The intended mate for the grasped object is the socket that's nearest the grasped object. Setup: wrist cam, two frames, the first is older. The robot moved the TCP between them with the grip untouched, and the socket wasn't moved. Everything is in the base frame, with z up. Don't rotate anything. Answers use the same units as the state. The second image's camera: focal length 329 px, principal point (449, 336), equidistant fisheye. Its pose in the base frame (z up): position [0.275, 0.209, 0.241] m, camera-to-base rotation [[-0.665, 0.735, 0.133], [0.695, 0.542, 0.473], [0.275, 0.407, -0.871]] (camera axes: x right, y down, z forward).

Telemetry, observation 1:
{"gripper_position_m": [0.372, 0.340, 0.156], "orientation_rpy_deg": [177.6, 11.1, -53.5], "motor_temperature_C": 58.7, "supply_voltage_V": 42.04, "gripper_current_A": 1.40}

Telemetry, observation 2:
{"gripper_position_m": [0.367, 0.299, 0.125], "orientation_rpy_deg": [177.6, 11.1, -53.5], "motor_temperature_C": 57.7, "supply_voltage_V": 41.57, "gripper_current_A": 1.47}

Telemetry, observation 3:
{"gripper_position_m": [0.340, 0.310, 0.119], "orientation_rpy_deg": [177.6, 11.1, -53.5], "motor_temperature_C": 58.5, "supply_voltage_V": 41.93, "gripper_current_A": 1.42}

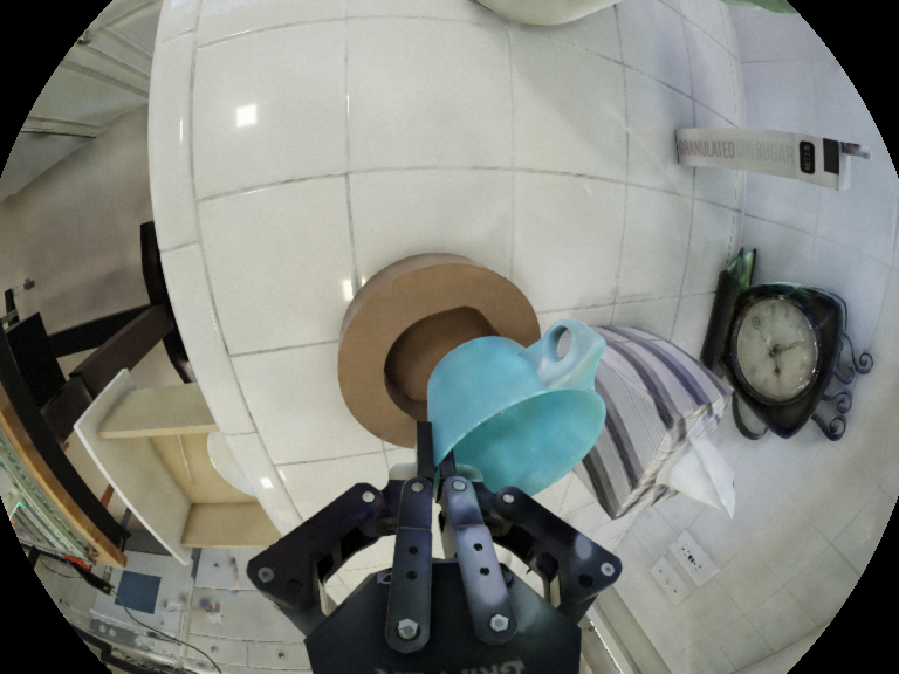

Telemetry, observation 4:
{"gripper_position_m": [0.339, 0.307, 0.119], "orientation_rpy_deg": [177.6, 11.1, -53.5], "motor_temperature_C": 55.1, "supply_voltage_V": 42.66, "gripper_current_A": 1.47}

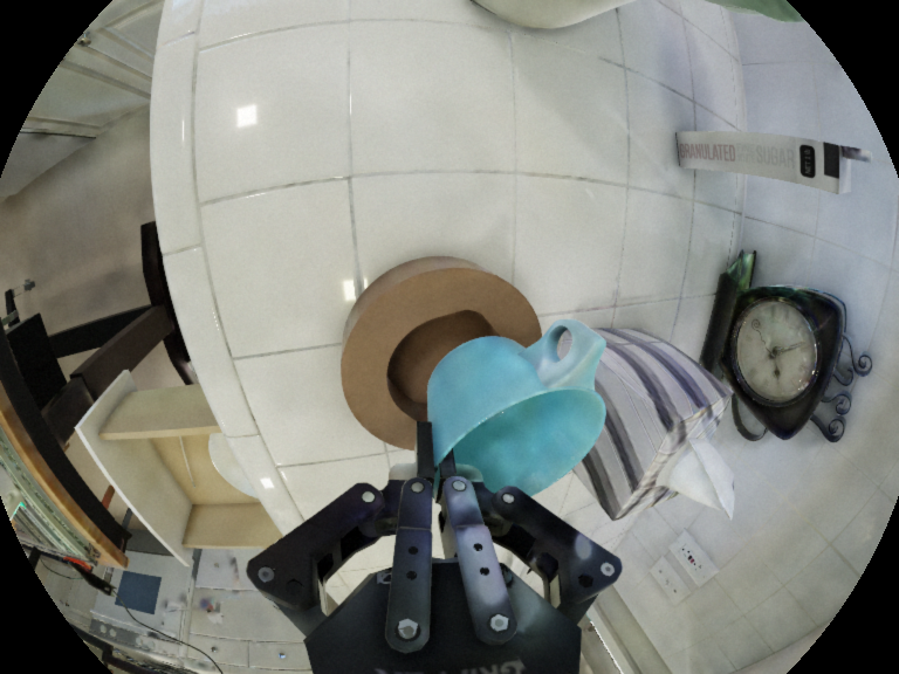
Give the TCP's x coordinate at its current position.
0.339 m
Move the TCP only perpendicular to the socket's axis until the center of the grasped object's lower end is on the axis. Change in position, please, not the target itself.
[0.011, -0.010, 0.000]
